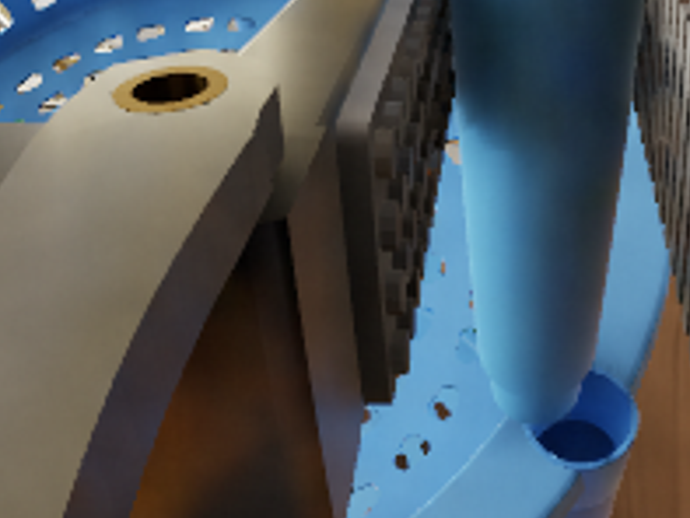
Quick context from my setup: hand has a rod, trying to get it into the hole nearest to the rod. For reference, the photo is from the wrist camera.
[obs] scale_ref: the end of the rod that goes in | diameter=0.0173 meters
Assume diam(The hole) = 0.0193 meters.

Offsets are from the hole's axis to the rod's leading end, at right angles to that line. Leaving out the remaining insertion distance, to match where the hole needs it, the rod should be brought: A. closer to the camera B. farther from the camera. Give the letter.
A
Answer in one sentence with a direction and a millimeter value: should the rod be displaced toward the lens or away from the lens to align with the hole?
It should be displaced 4.9 mm toward the lens.
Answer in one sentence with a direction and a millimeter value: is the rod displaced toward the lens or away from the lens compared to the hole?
It is displaced 4.9 mm away from the lens.
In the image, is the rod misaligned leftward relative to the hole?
Yes
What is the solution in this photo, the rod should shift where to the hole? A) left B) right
B
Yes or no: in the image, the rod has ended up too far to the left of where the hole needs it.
Yes
